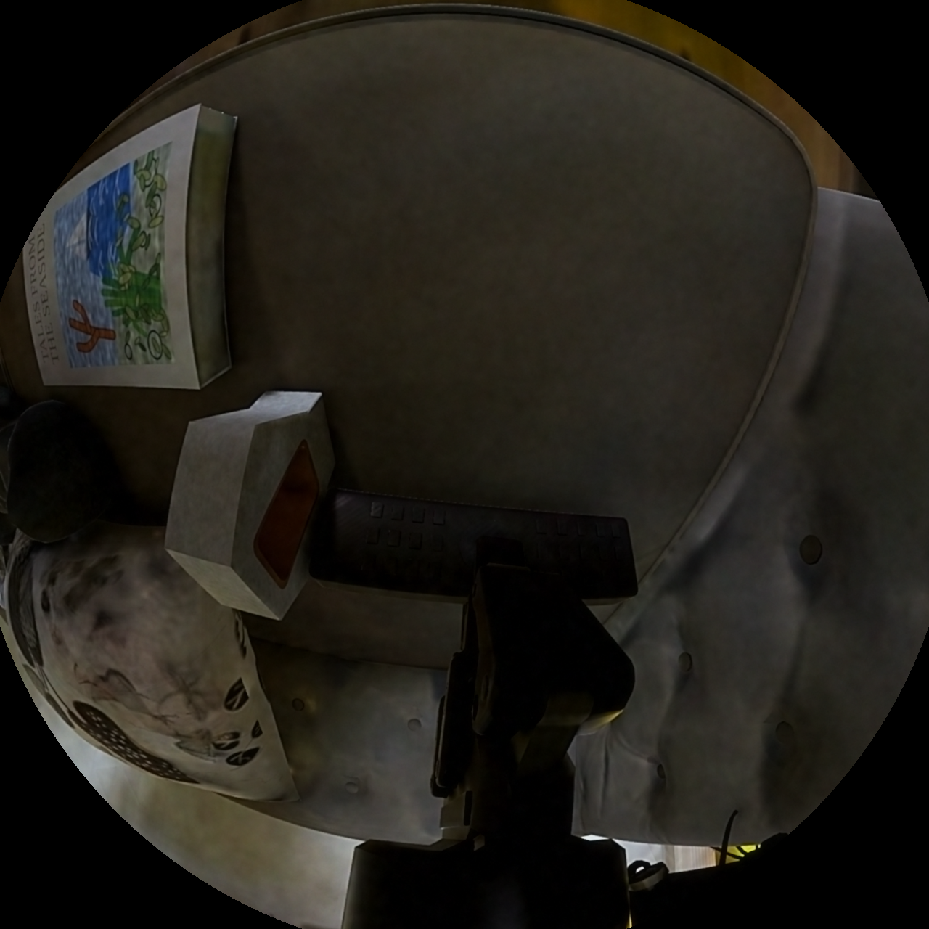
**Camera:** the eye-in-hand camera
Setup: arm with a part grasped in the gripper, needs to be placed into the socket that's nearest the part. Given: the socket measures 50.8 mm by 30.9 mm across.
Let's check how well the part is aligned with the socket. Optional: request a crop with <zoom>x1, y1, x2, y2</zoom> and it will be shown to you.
<zoom>170, 280, 730, 840</zoom>
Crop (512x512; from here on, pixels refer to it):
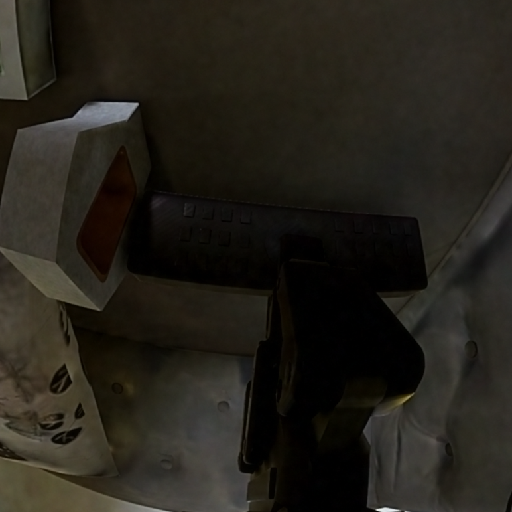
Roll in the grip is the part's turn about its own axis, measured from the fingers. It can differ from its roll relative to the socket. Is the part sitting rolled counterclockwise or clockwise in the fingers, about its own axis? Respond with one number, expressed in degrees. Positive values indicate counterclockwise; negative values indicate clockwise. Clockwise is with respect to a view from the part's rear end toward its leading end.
+28.8
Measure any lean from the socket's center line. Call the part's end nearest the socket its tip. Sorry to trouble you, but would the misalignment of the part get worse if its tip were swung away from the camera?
No
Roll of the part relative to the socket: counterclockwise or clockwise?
Counterclockwise
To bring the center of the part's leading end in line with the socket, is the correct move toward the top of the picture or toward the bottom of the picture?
Up
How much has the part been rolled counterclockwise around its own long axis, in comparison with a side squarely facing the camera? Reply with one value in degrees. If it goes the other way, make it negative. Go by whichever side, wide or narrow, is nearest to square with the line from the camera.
-18.6
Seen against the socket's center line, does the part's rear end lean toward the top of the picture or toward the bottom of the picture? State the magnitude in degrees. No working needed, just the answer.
1.2° down
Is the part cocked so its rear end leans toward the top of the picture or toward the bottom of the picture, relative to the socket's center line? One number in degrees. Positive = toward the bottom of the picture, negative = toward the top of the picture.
+1.2
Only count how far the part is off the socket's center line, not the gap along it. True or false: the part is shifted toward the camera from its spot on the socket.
False
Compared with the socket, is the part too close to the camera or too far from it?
Too far
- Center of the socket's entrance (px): (111, 212)
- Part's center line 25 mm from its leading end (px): (183, 241)
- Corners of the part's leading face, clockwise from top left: (143, 188), (151, 208), (136, 279), (124, 268)
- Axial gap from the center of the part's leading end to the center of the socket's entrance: 2.1 mm
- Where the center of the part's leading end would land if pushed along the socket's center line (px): (135, 234)
